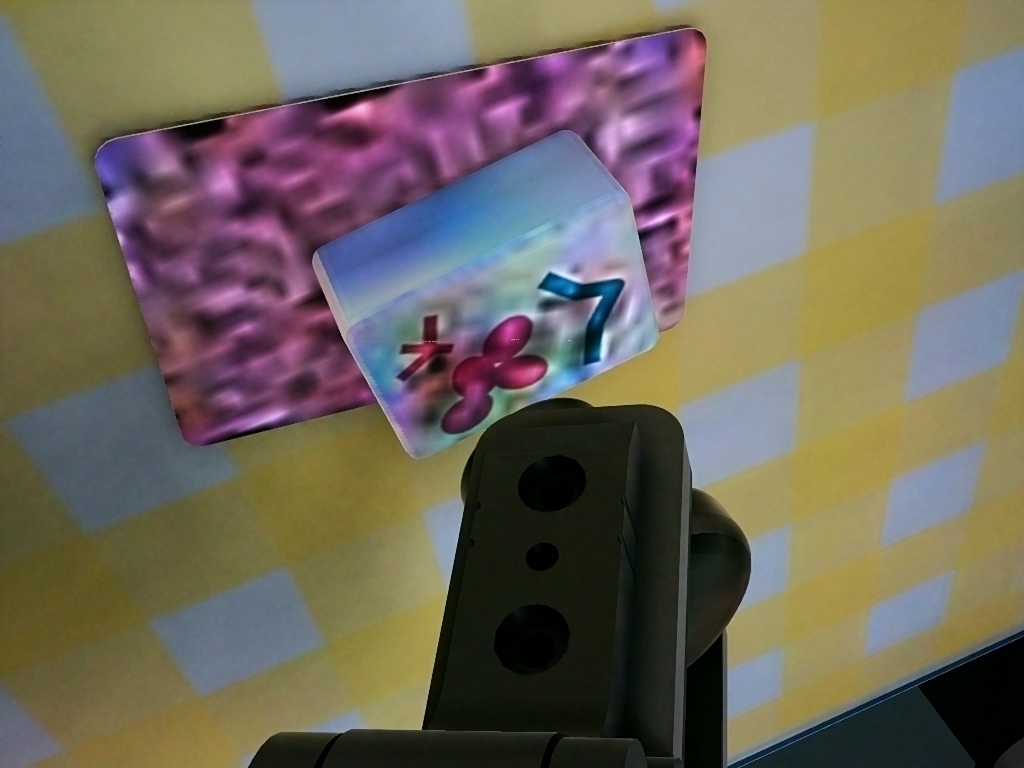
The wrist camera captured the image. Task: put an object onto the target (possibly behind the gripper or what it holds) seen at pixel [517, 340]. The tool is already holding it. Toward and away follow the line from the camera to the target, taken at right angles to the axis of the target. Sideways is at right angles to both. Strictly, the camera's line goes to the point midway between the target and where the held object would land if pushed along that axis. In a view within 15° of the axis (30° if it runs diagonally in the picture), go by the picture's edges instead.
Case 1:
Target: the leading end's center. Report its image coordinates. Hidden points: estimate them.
(533, 460)
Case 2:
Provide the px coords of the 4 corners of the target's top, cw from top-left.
(340, 334), (631, 193), (667, 345), (416, 469)
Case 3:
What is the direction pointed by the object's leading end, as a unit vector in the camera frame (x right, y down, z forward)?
[-0.43, -0.60, 0.68]
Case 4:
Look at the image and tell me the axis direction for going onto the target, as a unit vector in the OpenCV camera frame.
[-0.36, -0.63, 0.69]
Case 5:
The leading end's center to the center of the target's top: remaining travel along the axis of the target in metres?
0.0210 m
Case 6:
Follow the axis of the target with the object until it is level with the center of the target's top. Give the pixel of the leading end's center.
(477, 359)
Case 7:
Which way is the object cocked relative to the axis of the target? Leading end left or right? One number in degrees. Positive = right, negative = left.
-4
